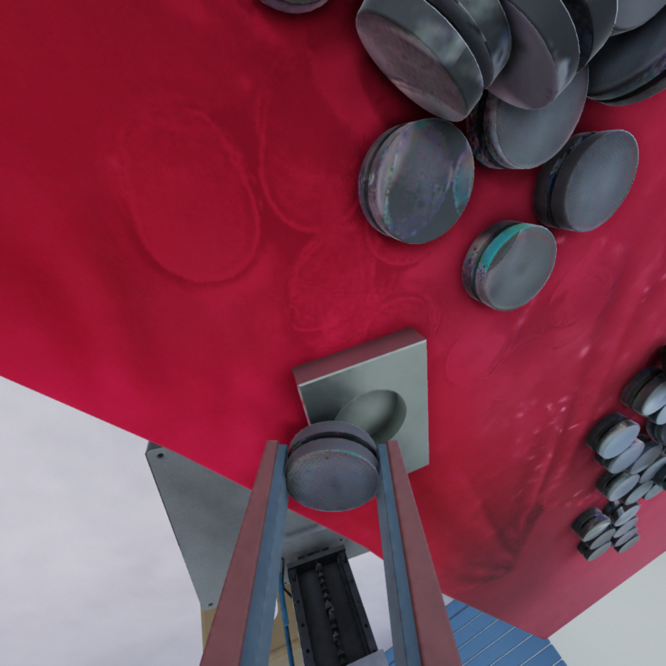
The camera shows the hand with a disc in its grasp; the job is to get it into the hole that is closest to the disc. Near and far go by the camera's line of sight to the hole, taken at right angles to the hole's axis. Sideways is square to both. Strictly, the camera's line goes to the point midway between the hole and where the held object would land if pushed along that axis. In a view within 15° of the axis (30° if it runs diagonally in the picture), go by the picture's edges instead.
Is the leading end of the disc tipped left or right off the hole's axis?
Right

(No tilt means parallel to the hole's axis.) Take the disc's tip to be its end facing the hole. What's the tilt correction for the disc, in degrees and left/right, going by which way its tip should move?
18° left

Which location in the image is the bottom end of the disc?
[332, 452]

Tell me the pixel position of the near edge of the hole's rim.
[358, 395]

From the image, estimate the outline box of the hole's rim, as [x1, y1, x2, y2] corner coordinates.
[331, 389, 406, 452]

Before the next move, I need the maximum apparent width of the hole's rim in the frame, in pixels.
81

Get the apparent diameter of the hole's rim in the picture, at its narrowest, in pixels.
54

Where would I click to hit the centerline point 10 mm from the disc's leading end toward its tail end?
[332, 476]

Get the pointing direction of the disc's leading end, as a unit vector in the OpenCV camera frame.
[0.01, -0.48, 0.88]

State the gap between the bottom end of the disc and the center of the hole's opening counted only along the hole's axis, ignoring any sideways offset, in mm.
9.5

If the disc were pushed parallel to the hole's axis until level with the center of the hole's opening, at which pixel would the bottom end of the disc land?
[325, 434]

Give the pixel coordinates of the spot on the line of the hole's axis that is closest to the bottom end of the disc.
[380, 439]
